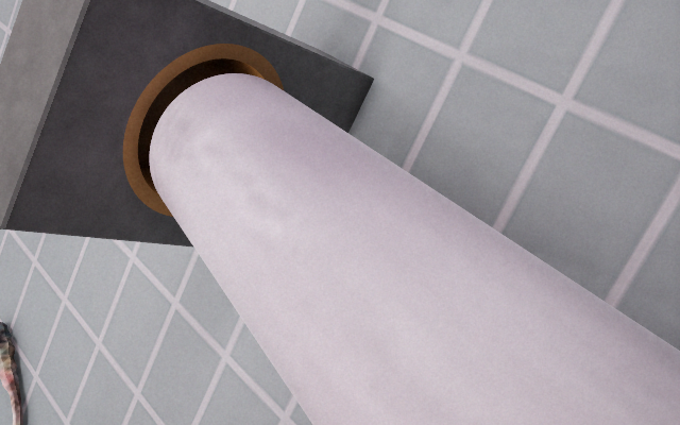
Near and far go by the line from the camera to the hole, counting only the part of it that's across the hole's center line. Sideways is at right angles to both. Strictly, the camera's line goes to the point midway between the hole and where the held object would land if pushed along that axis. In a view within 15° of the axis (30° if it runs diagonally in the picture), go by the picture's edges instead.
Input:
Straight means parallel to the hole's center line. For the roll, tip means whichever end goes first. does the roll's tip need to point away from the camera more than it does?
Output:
no
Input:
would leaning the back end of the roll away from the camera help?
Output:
yes
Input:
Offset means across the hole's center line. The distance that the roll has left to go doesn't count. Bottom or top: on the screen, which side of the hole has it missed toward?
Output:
bottom
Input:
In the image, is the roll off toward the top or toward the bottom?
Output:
Bottom
